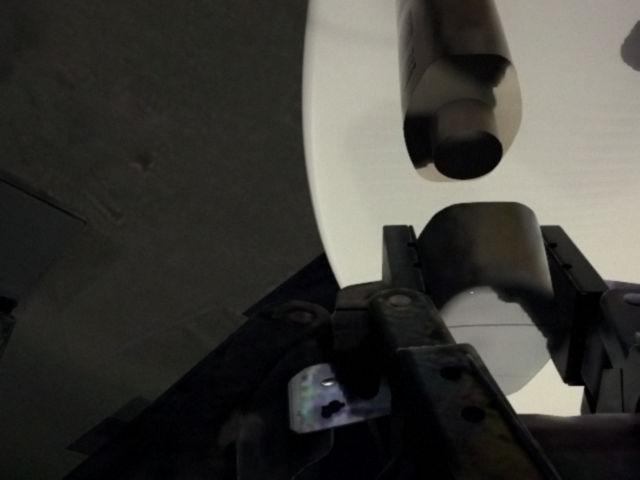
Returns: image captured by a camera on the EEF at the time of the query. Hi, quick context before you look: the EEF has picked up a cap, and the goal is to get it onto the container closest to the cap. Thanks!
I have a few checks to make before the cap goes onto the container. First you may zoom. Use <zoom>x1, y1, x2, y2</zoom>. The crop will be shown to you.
<zoom>290, 100, 620, 430</zoom>
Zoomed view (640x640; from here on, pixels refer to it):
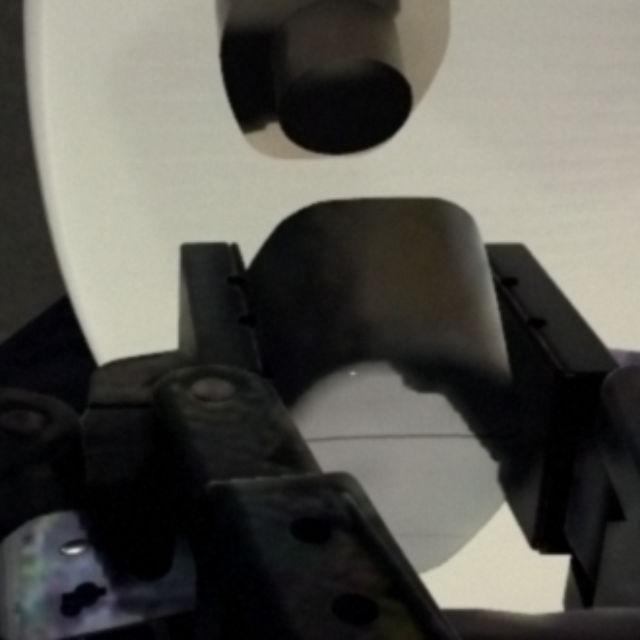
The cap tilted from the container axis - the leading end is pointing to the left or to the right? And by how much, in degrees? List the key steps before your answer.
Leading end at (355, 324)
20 mm back along its center line: (380, 465)
If it were straight, that would be at (378, 466)
The difference has a component of 2.8 px to the right
At about 9.1 px/mm, that's 2.8 / 9.1 = 0.3 mm
Its tail end leans asin(0.3 / 20) = 1° that way, so its leading end points to the left
Final answer: Left, 1 degree
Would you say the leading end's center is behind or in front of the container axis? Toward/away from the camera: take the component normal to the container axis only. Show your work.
Leading end at (355, 324), container at (346, 108)
Gap along the axis ≈ 33.2 mm
Pushed straight on, it lands at (325, 133)
Its miss has a component of 21.2 px away from the viewer
Scale that way ≈ 5.19 px/mm
Offset = 21.2 / 5.19 = 4.1 mm
Final answer: Behind
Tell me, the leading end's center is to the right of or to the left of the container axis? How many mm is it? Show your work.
Leading end at (355, 324), container at (346, 108)
Gap along the axis ≈ 33.2 mm
Pushed straight on, it lands at (325, 133)
Its miss has a component of 24.8 px to the left
Scale that way ≈ 7.49 px/mm
Offset = 24.8 / 7.49 = 3.3 mm
Final answer: Left, 3.3 mm
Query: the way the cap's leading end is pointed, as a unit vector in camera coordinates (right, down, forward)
[0.01, -0.76, 0.65]
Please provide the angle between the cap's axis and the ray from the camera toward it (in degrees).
53 degrees
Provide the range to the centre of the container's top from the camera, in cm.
18.3 cm
